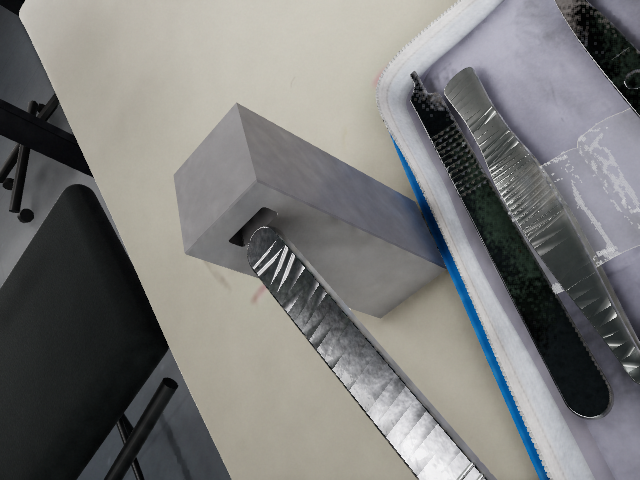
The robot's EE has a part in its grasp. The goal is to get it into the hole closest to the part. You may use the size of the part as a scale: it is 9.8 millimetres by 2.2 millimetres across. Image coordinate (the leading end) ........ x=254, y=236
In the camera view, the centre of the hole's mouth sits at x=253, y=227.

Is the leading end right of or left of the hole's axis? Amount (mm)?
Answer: left, 0.1 mm
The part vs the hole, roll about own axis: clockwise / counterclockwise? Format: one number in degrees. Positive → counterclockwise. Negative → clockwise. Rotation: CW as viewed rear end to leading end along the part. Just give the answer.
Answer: +2
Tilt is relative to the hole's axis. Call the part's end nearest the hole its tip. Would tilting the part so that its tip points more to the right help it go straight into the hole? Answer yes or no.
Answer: yes
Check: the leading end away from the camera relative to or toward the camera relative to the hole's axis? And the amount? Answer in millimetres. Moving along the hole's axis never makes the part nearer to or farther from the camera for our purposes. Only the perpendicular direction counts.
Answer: away, 0.1 mm
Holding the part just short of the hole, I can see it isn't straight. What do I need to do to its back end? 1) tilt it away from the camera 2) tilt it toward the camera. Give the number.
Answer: 1
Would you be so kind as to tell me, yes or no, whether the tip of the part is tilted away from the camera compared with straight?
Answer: Yes
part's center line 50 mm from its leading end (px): x=407, y=419
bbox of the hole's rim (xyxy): [227, 206, 279, 247]
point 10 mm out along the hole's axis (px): x=262, y=265
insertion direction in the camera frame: [-0.25, -0.75, 0.61]
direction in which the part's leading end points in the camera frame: [-0.53, -0.56, 0.63]
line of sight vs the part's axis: 47°
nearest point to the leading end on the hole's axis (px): x=255, y=235
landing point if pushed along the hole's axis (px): x=252, y=228
